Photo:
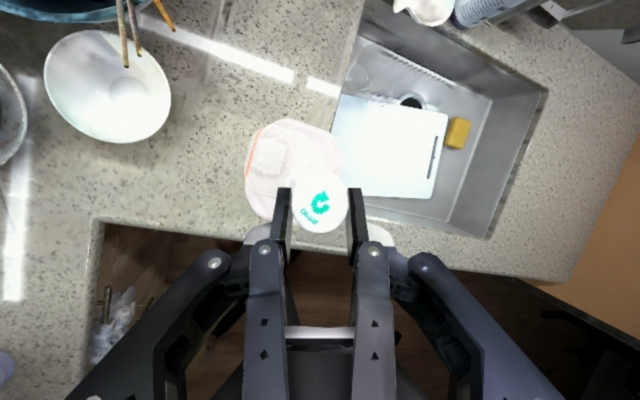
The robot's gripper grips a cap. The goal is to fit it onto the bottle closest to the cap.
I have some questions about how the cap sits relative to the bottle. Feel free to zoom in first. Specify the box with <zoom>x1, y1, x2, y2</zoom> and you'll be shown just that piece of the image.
<zoom>250, 160, 350, 260</zoom>
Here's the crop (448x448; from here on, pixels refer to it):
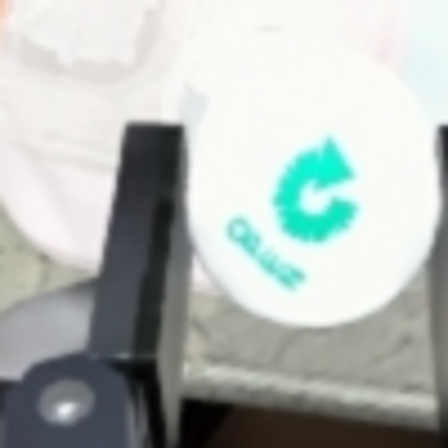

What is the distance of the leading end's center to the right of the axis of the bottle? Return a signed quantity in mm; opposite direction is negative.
-0.1

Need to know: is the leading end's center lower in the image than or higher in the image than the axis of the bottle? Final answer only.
Lower

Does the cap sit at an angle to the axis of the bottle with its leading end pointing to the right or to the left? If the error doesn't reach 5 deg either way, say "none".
Right

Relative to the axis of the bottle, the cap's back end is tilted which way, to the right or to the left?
Left

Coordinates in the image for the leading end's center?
(314, 165)

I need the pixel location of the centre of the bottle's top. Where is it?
(301, 137)

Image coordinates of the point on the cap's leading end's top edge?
(314, 44)

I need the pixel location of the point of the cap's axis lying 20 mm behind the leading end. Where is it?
(316, 203)

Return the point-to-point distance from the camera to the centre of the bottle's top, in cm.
15.3 cm

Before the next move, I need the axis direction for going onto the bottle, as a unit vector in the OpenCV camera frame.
[-0.29, -0.24, 0.93]

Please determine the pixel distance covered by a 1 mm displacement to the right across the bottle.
6.8

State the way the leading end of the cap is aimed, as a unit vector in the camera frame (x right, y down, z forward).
[-0.01, -0.24, 0.97]

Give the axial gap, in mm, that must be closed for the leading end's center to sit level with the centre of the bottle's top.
6.3 mm

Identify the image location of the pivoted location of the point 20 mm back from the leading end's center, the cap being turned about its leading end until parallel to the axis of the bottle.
(363, 203)

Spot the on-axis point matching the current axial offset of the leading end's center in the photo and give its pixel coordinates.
(315, 147)
